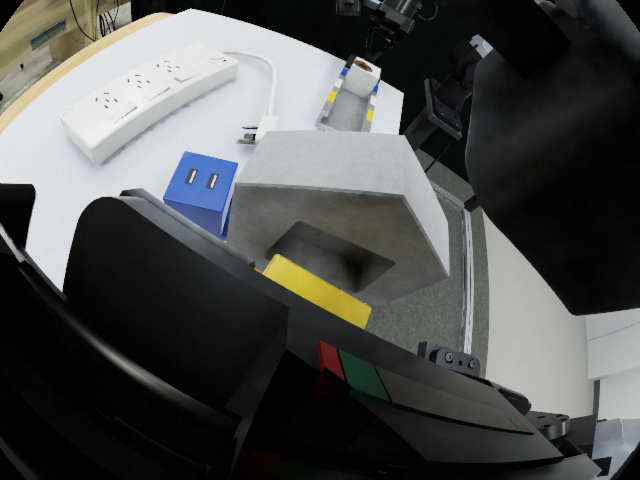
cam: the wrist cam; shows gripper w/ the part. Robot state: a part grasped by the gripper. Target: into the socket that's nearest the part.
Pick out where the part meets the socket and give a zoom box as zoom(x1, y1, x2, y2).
zoom(190, 130, 460, 400)
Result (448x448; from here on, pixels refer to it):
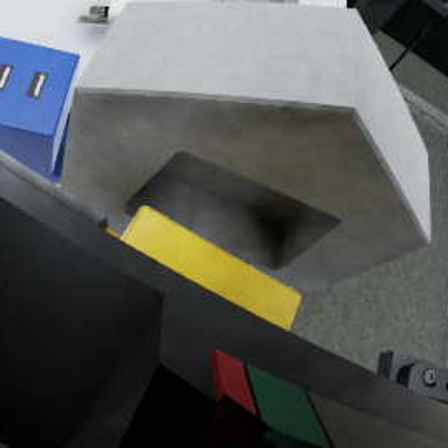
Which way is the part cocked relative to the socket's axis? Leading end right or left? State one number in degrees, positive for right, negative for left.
11
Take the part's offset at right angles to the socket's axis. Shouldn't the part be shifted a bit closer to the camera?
Yes
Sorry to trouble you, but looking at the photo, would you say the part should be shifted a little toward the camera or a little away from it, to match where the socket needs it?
toward
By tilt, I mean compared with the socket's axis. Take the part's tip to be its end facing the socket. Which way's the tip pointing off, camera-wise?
Toward the camera.
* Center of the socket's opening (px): (229, 219)
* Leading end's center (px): (199, 265)
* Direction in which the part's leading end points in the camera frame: [0.41, -0.79, 0.45]
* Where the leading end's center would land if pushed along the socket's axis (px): (210, 221)
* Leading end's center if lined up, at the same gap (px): (218, 265)
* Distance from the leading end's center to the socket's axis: 6.4 mm
